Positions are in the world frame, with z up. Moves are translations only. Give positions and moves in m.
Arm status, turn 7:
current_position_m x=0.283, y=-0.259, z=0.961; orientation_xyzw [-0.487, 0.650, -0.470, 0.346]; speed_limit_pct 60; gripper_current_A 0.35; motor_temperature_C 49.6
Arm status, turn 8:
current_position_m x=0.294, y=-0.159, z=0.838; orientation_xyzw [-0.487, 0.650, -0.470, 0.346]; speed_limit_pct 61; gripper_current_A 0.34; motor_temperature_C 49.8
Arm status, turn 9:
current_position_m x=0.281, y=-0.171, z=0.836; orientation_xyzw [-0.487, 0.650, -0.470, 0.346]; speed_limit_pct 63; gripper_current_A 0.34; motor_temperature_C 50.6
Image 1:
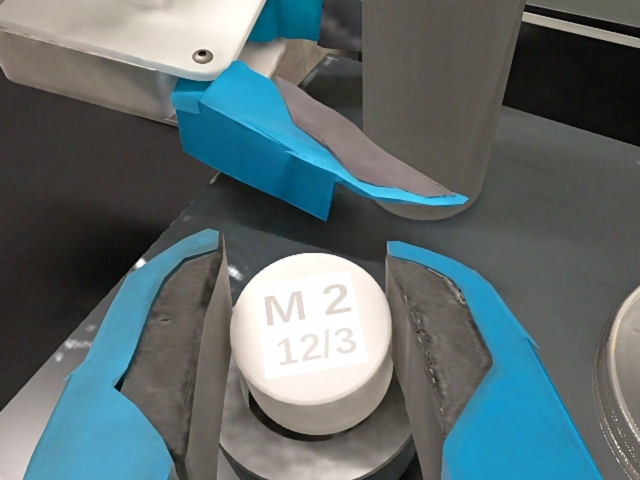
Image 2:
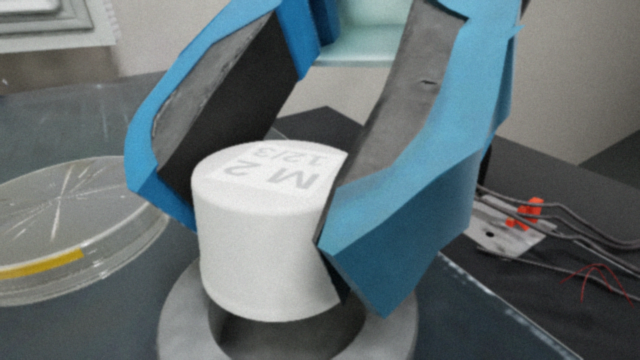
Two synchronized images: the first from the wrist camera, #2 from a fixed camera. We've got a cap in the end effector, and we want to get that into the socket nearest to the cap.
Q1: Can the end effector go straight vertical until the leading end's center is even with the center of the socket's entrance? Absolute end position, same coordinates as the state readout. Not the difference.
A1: x=0.281, y=-0.171, z=0.826
